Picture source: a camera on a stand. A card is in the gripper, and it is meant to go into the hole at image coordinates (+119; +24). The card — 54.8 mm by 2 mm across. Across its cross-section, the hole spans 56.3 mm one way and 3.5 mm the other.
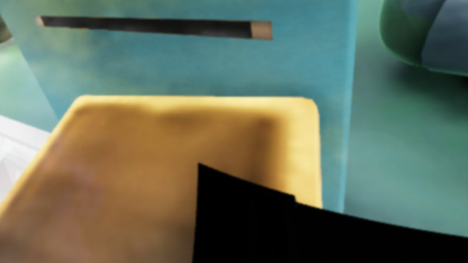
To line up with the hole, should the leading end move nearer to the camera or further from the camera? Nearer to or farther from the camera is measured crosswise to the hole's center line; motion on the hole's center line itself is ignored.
nearer

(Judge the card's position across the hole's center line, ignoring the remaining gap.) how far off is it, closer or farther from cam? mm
farther, 5.5 mm

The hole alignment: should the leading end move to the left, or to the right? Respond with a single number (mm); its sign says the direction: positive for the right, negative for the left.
-19.0

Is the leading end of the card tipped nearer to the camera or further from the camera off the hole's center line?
further

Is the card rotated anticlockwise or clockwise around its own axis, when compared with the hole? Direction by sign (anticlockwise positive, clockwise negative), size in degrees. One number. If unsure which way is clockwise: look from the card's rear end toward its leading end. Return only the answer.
9

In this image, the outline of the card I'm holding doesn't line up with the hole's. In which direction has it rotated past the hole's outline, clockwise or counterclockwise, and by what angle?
Counterclockwise, 9°.

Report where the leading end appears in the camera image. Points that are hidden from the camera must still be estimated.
[167, 99]

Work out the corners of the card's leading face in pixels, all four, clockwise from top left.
[79, 95], [314, 97], [317, 106], [82, 100]

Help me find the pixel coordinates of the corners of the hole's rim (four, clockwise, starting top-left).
[39, 16], [250, 21], [252, 38], [44, 26]

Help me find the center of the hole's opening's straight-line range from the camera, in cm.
7.1 cm

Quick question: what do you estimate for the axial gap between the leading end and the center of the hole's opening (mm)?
4.9

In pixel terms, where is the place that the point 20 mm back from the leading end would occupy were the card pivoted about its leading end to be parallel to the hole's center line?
[123, 173]

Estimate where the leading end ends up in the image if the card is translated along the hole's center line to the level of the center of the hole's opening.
[176, 85]

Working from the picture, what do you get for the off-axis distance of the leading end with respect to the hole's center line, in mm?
19.8
